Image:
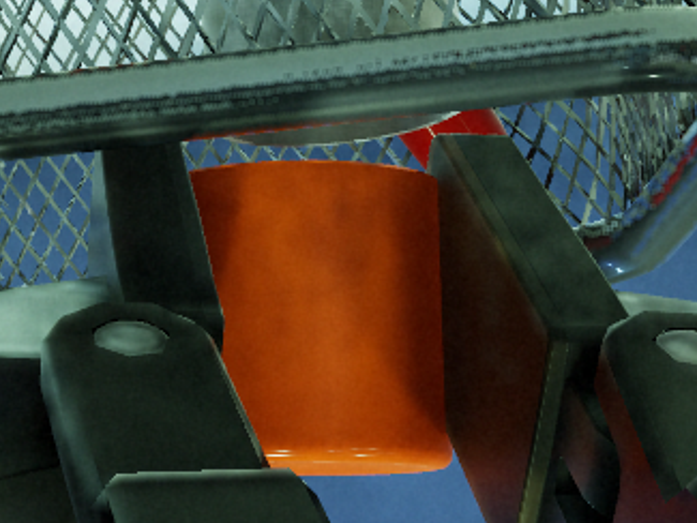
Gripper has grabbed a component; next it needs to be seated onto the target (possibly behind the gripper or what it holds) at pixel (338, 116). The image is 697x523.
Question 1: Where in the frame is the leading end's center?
(292, 190)

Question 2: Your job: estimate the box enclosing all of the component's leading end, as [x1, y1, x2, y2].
[143, 159, 443, 217]

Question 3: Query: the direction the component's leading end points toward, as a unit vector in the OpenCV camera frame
[0.01, -0.98, 0.20]

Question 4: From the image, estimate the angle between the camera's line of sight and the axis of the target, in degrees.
75.7°

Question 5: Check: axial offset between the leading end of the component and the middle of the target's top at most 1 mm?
no

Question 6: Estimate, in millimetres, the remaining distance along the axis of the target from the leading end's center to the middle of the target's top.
7.1 mm

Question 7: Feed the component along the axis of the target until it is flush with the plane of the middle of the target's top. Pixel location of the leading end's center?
(284, 116)

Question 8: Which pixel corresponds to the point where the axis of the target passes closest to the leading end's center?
(347, 189)

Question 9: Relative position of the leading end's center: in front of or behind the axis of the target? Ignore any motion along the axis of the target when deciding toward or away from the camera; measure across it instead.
in front

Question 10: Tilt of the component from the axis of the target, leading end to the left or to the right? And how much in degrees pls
right, 4.6°

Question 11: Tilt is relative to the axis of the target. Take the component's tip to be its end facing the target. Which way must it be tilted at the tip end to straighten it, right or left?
left
